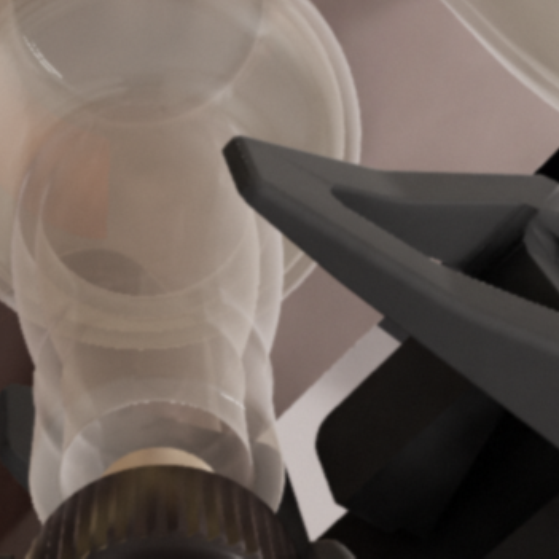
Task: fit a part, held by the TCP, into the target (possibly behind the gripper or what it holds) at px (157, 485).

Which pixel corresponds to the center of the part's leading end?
[158, 505]

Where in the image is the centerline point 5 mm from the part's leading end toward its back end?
[160, 531]

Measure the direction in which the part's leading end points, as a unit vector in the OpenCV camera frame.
[-0.01, -0.20, 0.98]

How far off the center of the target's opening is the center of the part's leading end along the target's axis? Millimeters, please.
5 mm

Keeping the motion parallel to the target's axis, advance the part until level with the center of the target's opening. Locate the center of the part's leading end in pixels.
[157, 474]

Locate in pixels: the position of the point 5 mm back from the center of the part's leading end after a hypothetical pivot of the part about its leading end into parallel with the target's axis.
[160, 538]

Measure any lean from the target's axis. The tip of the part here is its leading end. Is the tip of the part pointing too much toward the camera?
No

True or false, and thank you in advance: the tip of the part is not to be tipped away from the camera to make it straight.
True

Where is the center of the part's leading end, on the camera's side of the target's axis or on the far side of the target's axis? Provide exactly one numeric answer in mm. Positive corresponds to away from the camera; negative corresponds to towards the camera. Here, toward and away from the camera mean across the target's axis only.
-2

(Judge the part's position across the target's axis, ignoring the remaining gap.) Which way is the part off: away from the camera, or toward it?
toward
